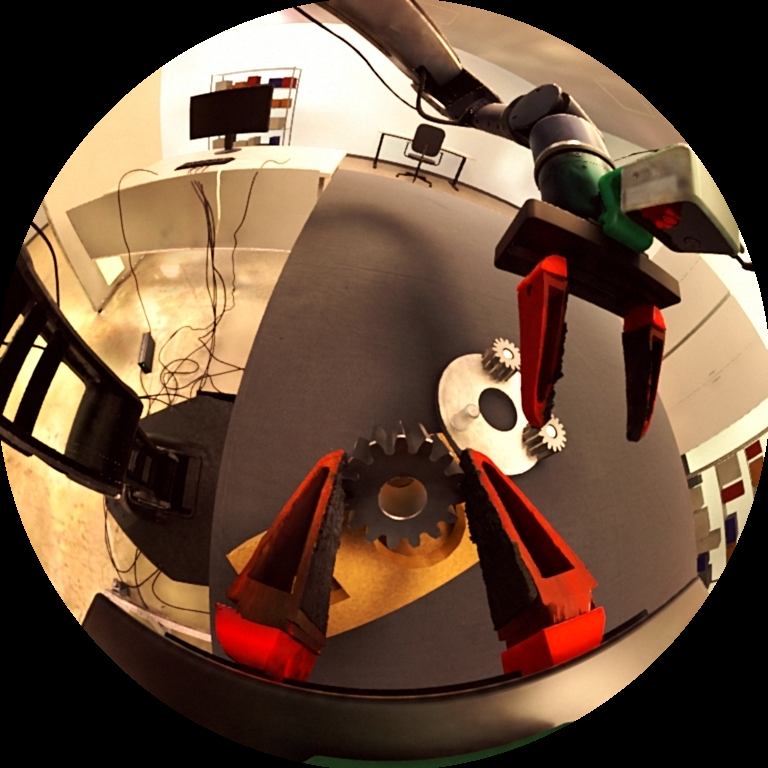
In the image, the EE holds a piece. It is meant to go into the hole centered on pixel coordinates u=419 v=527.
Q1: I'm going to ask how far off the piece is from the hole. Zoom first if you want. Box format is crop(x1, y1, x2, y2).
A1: crop(190, 280, 590, 680)
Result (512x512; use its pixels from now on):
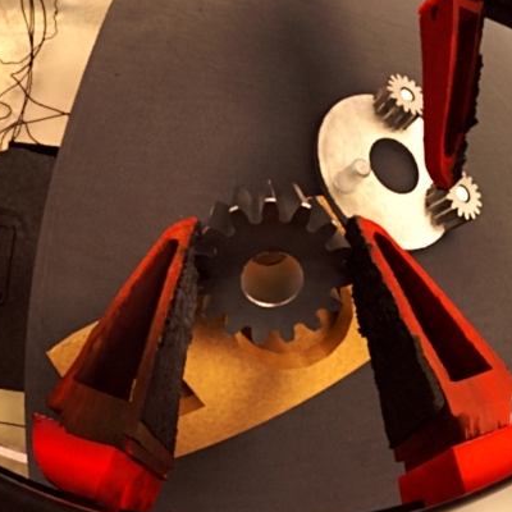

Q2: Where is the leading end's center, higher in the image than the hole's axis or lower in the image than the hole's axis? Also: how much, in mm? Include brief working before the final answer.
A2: Leading end at (267, 244), hole at (294, 316)
Gap along the axis ≈ 8.5 mm
Pushed straight in, it lands at (265, 241)
Its miss has a component of 76.8 px up in the image
Scale that way ≈ 2.75 px/mm
Offset = 76.8 / 2.75 = 27.9 mm
Answer: 27.9 mm higher

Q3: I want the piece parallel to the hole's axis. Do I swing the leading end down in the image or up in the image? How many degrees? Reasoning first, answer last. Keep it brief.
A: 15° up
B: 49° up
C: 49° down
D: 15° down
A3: Leading end at (267, 244)
20 mm back along its center line: (271, 271)
If it were straight, that would be at (273, 252)
The difference has a component of 19.3 px down in the image
At about 3.7 px/mm, that's 19.3 / 3.7 = 5.2 mm
Its back end leans asin(5.2 / 20) = 15° that way, so its leading end points up in the image
Answer: D

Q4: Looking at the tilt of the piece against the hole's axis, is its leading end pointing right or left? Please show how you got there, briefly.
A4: Leading end at (267, 244)
20 mm back along its center line: (271, 271)
If it were straight, that would be at (273, 252)
The difference has a component of 2.3 px left
At about 3.83 px/mm, that's 2.3 / 3.83 = 0.6 mm
Its back end leans asin(0.6 / 20) = 2° that way, so its leading end points right
Answer: right
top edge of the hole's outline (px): (294, 257)
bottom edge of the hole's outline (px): (292, 369)
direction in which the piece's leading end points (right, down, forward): [0.01, -0.06, 1.00]
